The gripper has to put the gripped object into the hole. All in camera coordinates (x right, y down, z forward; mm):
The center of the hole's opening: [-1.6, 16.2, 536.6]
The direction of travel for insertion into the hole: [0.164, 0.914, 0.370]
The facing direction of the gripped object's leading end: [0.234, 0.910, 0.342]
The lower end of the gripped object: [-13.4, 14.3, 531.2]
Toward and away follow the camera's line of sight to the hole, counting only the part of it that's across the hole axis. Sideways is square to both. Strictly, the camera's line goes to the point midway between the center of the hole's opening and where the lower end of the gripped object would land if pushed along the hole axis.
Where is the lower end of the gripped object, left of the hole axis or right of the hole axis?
left

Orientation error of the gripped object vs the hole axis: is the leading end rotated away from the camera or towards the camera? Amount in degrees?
towards, 2°

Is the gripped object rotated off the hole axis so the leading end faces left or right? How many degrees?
right, 4°

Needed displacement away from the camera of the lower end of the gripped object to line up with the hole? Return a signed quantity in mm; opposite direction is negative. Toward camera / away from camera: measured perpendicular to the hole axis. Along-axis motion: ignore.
3
